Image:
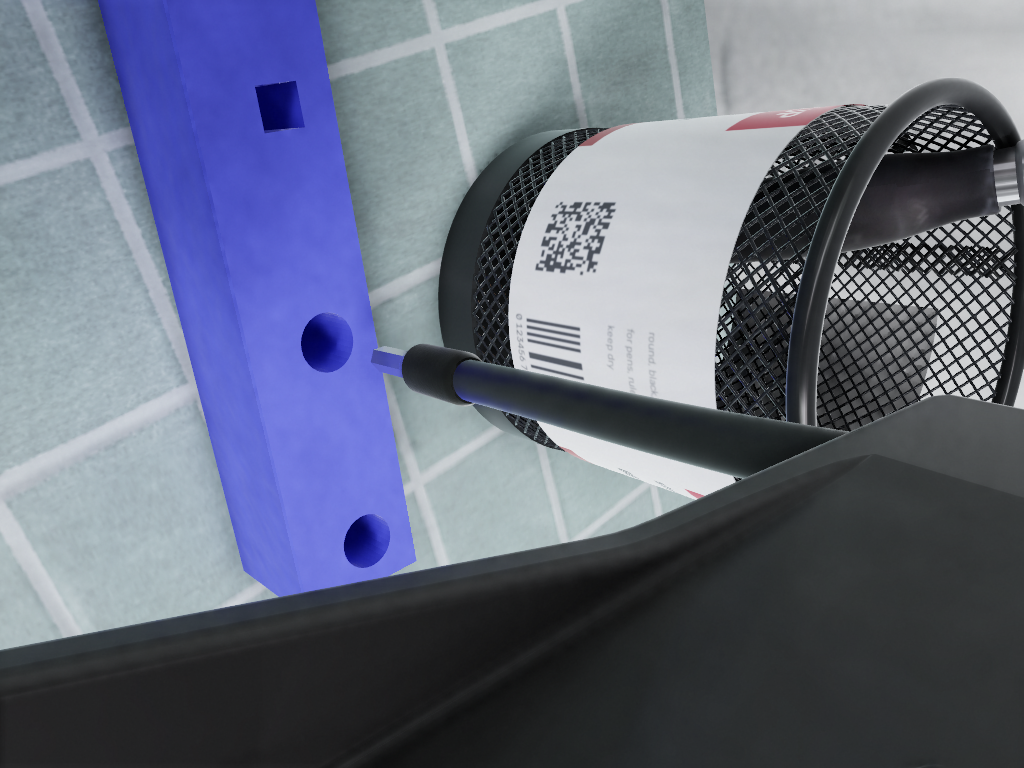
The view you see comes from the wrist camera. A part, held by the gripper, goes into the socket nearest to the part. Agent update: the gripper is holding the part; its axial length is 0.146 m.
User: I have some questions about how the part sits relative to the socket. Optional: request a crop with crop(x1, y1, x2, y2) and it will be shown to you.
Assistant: crop(250, 160, 550, 460)
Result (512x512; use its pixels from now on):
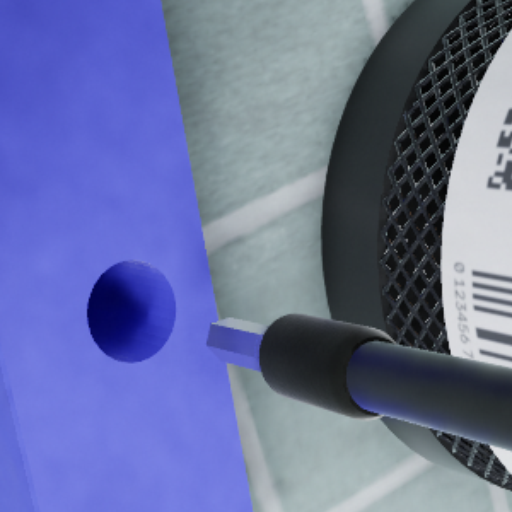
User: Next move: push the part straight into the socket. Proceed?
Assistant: Not yet. Swing the part's rear end 10 degrees further from the camera, pivoting on its leading end. Shift the part 5.1 mm nearer to the camera. Then push it straight in.
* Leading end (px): (222, 338)
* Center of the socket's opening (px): (132, 311)
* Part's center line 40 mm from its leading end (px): (432, 384)
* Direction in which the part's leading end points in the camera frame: [-0.54, -0.12, 0.83]
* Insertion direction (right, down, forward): [-0.66, -0.17, 0.73]
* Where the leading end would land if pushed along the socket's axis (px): (172, 324)
